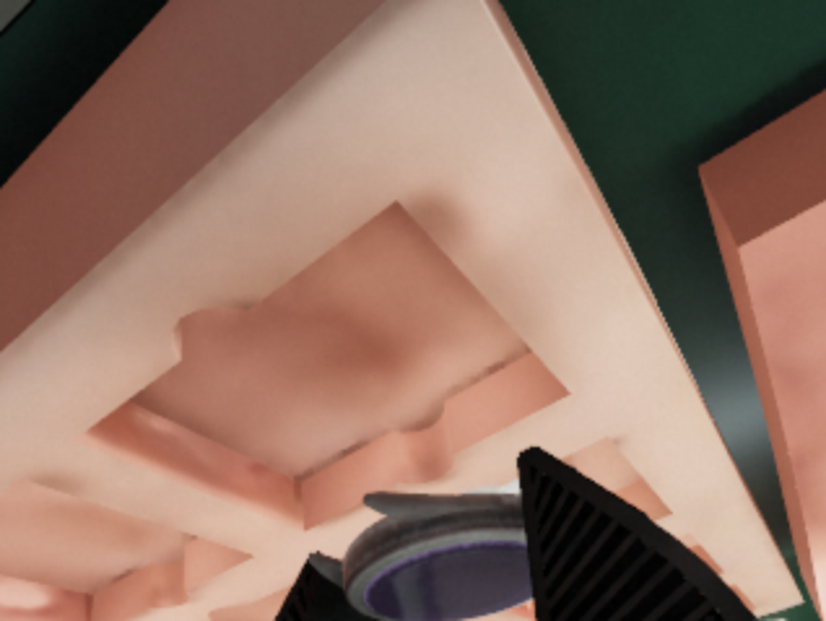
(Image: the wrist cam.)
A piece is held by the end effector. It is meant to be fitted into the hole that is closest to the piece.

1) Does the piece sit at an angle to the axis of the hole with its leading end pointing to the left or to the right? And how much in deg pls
0°
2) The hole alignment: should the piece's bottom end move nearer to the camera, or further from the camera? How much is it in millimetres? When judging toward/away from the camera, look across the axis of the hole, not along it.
2.7 mm further
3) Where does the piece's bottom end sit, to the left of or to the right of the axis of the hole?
Right
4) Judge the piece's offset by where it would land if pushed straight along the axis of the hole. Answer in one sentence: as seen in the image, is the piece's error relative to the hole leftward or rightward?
Its error is rightward.
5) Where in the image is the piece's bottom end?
(454, 537)
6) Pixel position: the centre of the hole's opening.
(335, 416)
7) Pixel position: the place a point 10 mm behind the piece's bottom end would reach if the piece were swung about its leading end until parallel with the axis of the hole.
(463, 587)
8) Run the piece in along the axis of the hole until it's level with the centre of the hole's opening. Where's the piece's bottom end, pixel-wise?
(429, 396)
